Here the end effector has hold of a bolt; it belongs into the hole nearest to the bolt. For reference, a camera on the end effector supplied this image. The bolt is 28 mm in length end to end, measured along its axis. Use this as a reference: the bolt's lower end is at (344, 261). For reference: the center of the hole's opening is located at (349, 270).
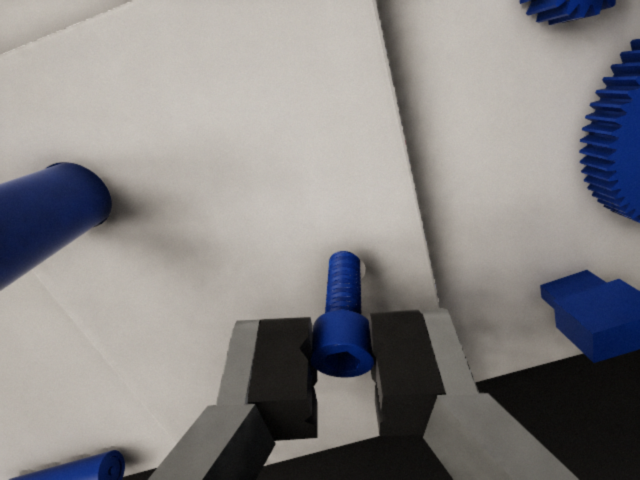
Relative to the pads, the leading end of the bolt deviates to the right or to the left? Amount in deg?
Right, 5°
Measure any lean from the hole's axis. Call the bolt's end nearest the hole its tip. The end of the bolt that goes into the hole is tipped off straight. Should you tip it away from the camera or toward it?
away
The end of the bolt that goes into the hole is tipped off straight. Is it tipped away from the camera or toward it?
toward
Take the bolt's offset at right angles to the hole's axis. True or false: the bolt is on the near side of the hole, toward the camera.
True
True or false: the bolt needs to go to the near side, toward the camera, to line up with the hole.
False
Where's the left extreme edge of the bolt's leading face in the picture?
(329, 263)
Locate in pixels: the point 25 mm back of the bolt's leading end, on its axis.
(342, 347)
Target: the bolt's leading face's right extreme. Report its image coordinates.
(360, 259)
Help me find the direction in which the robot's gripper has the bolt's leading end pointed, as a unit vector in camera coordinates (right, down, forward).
[0.07, -0.65, 0.76]
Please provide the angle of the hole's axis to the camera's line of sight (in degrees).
31°
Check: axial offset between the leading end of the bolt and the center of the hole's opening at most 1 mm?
No
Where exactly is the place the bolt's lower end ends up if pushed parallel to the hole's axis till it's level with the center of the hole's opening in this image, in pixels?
(341, 249)
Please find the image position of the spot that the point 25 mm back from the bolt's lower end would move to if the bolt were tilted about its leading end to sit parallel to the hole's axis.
(360, 324)
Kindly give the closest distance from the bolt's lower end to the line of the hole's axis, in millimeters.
7.2 mm
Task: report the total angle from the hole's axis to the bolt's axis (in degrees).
17°
